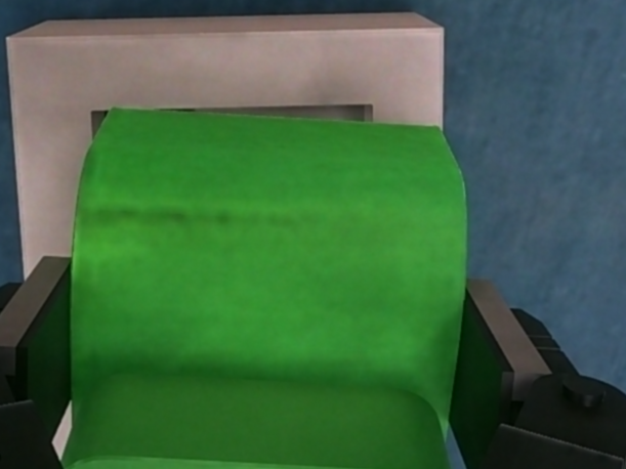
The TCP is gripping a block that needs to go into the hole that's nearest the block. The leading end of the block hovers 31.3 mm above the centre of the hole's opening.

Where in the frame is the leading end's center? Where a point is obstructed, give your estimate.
(266, 261)
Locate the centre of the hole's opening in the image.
(235, 241)
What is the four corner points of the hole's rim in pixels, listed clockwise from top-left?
(90, 110), (372, 103), (373, 365), (106, 372)
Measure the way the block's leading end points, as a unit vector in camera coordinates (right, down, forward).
[0.01, -0.32, 0.95]
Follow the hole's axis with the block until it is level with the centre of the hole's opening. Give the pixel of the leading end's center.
(265, 212)
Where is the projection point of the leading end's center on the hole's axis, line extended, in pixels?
(231, 295)
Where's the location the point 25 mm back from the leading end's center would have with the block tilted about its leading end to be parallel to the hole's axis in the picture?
(267, 315)
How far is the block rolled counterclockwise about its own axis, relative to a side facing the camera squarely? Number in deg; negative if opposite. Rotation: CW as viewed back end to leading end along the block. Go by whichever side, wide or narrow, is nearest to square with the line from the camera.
-2
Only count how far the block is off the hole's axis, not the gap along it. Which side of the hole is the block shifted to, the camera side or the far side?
The camera side, 7.5 mm.
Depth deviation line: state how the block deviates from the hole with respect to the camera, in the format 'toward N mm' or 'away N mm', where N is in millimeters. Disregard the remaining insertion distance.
toward 7.5 mm
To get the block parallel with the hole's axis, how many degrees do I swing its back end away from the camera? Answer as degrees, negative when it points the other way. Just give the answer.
-8
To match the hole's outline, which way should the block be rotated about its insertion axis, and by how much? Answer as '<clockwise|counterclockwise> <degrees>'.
counterclockwise 5
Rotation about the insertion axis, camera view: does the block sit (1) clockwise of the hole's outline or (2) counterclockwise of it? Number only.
1
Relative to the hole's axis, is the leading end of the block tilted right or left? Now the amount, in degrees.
1° right
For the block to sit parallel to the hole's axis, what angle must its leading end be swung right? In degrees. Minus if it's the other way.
-1
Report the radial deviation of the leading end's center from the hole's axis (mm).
10.1
